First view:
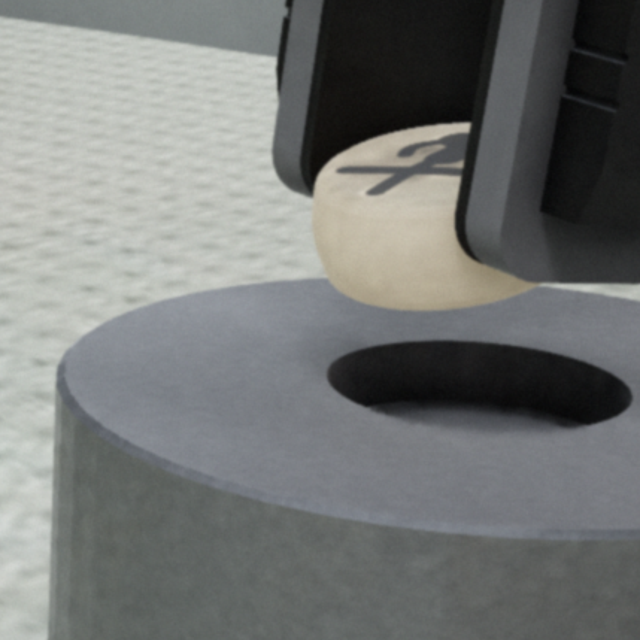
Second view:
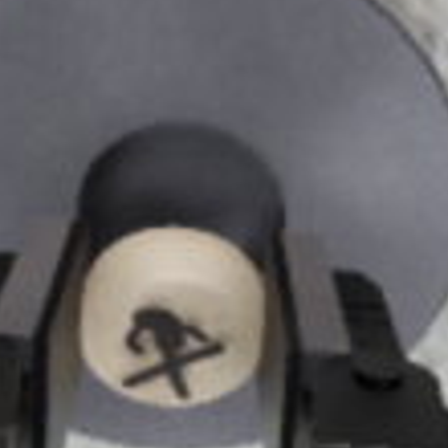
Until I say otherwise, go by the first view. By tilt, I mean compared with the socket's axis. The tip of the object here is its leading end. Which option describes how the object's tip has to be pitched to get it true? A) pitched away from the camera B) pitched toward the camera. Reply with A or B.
B
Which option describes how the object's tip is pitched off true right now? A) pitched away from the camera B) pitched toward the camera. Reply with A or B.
A
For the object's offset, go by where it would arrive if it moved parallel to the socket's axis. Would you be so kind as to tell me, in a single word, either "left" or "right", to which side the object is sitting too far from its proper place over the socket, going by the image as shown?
left
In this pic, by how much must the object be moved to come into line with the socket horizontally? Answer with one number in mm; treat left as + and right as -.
-4 mm
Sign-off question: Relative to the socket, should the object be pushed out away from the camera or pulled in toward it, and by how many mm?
Out away from the camera, 3 mm
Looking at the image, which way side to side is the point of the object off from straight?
Right
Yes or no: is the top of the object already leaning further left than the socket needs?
yes
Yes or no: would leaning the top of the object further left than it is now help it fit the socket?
no
